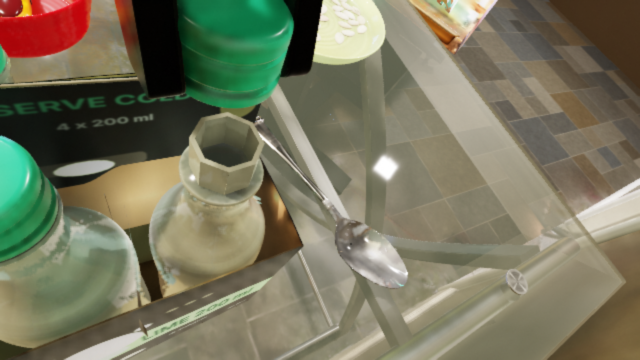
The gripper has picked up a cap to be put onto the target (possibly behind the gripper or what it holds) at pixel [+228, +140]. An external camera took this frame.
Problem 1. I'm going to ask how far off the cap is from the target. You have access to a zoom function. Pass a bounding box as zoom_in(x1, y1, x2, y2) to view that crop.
zoom_in(70, 0, 340, 270)
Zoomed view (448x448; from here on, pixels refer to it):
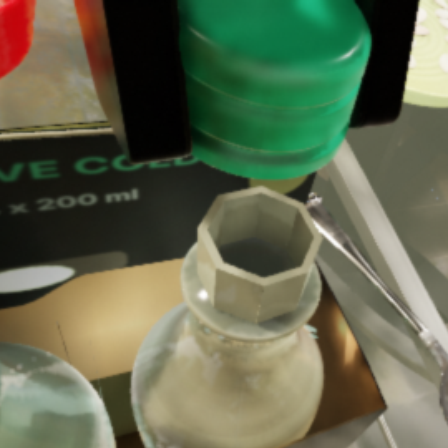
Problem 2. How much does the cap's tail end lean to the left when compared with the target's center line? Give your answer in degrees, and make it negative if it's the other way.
+1
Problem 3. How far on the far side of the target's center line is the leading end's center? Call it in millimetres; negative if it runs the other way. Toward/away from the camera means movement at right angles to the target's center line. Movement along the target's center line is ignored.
+4.9
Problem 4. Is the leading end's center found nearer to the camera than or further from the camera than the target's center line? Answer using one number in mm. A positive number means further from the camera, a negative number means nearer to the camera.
+4.9
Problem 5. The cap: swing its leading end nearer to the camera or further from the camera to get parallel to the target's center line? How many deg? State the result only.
further, 1 degree
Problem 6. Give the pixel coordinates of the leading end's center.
(255, 114)
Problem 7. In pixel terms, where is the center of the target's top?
(262, 233)
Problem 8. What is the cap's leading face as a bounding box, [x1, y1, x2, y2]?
[156, 54, 344, 183]
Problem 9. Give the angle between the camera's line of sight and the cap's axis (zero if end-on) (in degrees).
49 degrees
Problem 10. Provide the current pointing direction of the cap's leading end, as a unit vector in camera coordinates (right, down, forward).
[-0.32, 0.51, 0.80]
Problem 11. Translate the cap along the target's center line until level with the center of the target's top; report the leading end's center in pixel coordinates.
(243, 206)
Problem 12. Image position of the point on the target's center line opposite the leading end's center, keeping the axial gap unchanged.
(278, 145)
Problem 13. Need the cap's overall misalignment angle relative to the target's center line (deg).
2 degrees
